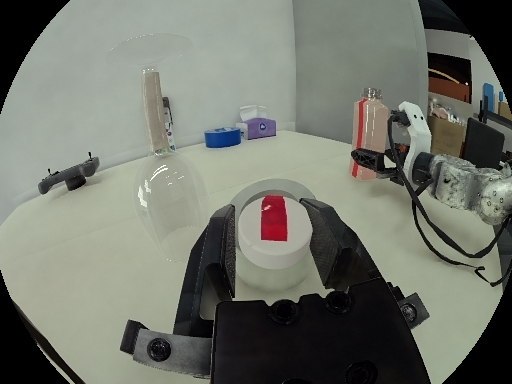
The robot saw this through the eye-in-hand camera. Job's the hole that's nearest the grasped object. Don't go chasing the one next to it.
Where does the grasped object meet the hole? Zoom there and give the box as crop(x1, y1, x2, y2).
crop(190, 170, 400, 380)
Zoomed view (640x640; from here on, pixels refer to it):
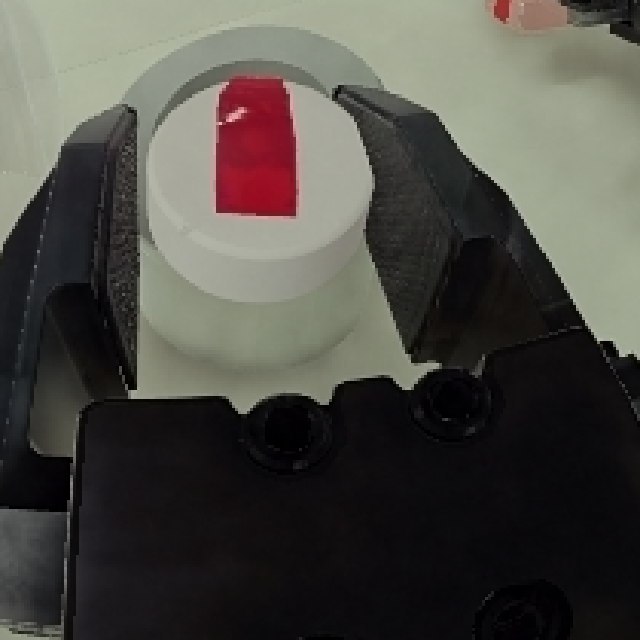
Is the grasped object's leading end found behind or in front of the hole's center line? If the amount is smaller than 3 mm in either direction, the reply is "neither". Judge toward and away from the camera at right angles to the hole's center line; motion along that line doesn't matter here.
In front
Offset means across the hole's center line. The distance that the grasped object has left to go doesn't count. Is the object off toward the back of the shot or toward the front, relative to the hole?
Toward the front
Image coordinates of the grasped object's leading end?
(258, 203)
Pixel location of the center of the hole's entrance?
(242, 127)
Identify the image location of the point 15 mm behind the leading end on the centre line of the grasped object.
(262, 152)
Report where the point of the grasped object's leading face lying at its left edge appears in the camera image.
(148, 220)
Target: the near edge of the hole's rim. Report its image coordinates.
(265, 206)
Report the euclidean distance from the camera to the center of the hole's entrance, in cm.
12.3 cm
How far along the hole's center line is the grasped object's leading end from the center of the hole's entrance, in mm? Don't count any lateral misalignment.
6.6 mm
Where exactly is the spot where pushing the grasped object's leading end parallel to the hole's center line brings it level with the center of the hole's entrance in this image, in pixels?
(262, 219)
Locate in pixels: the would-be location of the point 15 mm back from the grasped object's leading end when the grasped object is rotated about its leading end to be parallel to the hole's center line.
(244, 158)
